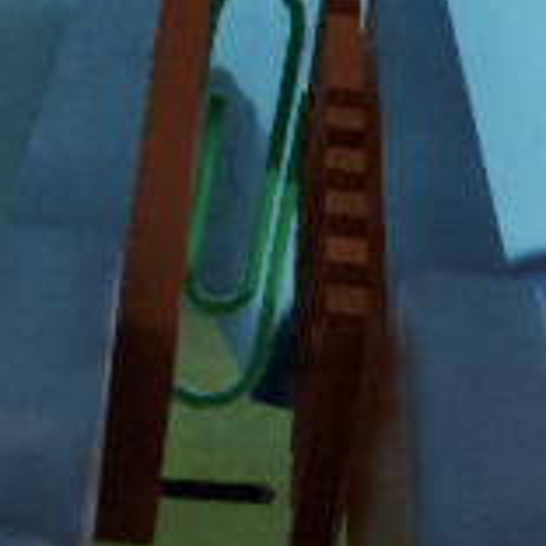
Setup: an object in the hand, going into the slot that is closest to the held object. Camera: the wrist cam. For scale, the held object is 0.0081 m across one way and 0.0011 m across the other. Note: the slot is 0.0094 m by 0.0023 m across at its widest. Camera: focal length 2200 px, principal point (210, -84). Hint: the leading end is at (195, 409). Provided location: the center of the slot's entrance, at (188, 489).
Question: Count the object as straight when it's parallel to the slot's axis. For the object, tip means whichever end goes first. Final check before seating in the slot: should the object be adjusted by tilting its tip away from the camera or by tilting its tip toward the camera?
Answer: It should be adjusted by tilting its tip 3.5° away from the camera.
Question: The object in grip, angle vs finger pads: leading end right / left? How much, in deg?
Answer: Left, 3.7°
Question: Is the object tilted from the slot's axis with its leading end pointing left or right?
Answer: Left
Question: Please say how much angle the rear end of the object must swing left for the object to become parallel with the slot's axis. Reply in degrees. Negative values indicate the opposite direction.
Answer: +5.1
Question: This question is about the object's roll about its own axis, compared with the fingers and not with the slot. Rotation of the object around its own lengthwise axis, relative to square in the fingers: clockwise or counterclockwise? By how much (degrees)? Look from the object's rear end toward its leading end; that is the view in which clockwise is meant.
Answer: Counterclockwise, 1.5°
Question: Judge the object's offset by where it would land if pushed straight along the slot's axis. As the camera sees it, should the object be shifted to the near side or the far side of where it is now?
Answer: the near side
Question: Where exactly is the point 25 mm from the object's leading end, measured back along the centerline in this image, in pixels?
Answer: (262, 39)
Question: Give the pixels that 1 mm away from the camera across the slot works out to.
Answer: 7.5
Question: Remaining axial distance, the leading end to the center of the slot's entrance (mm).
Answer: 1.5 mm
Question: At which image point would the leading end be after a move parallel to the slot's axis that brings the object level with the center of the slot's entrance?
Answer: (193, 430)
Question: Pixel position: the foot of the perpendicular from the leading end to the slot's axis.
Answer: (190, 466)
